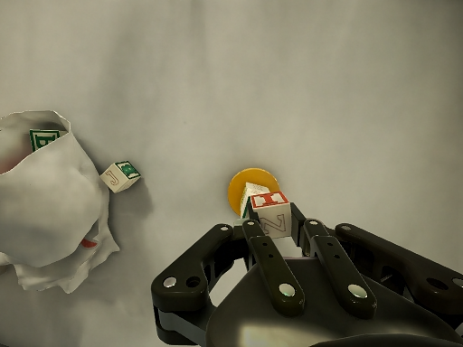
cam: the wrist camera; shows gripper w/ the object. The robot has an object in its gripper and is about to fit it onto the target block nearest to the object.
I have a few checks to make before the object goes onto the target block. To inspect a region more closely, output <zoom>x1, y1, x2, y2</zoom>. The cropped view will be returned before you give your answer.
<zoom>200, 130, 310, 240</zoom>
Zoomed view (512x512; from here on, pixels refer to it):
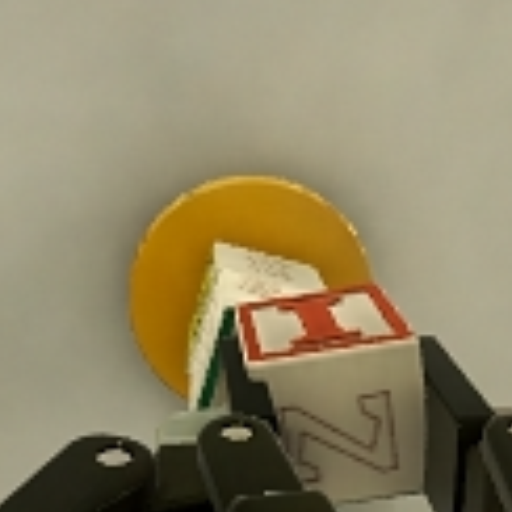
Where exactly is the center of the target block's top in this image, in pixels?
(273, 385)
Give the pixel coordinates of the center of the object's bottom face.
(314, 359)
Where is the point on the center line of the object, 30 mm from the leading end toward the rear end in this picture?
(343, 429)
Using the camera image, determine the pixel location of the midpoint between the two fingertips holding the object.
(322, 385)
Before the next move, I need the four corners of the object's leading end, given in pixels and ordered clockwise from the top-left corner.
(232, 303), (377, 280), (393, 413), (254, 434)
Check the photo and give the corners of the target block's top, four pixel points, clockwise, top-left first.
(223, 302), (361, 338), (320, 465), (187, 429)
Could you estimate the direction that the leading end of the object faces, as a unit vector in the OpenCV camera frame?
[0.03, -0.23, 0.97]
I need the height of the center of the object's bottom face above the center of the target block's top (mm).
3.5 mm
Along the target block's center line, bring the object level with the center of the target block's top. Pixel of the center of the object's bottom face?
(312, 353)
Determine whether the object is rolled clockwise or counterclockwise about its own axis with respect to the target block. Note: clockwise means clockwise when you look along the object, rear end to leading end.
counterclockwise
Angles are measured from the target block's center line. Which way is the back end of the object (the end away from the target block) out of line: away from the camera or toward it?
Away from the camera
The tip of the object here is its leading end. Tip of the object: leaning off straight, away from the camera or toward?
Toward
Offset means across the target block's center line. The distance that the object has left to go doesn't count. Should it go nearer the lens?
No
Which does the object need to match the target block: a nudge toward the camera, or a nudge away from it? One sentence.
It needs a nudge away from the camera.
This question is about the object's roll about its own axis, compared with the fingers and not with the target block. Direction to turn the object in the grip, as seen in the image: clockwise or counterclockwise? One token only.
clockwise
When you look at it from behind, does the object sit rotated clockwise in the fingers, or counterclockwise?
counterclockwise
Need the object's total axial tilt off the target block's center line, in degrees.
4°
